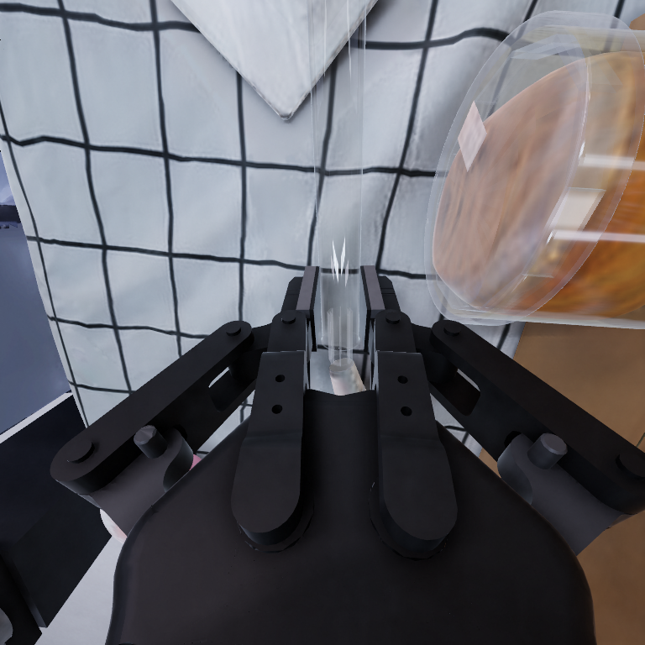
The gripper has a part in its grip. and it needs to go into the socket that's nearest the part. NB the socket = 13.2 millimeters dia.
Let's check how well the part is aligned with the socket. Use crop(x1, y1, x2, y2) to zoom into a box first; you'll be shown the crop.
crop(250, 290, 370, 410)
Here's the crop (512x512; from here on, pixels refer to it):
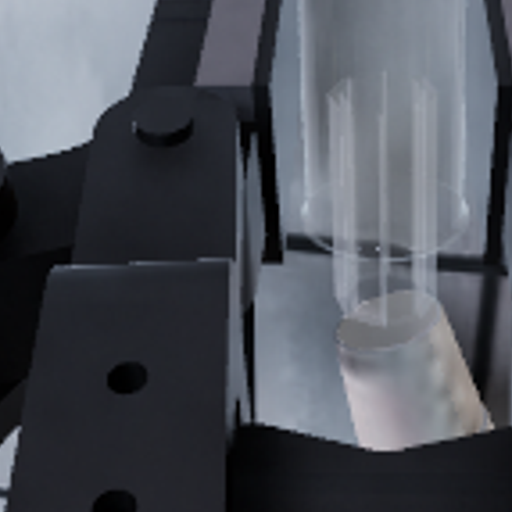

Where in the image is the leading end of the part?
(385,297)

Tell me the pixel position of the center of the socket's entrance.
(387,320)

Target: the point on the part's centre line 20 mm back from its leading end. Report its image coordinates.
(383,161)

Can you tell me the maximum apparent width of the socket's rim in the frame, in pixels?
101 px

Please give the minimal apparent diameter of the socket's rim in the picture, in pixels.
50 px

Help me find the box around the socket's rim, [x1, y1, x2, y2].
[339, 292, 436, 349]

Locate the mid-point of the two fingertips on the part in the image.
(381,3)

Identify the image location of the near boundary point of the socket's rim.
(395,345)

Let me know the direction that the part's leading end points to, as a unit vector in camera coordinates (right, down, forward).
[0.04, 0.88, 0.46]

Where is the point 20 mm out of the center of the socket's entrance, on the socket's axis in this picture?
(344,187)

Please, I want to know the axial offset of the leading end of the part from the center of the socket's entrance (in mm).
4.3 mm

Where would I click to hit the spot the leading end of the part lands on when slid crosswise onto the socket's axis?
(378,292)

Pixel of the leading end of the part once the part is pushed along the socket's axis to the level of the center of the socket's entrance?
(394,325)

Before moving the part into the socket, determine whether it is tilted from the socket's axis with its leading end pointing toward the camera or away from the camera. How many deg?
away, 8 deg

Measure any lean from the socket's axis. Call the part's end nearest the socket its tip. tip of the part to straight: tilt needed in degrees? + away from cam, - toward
-8°
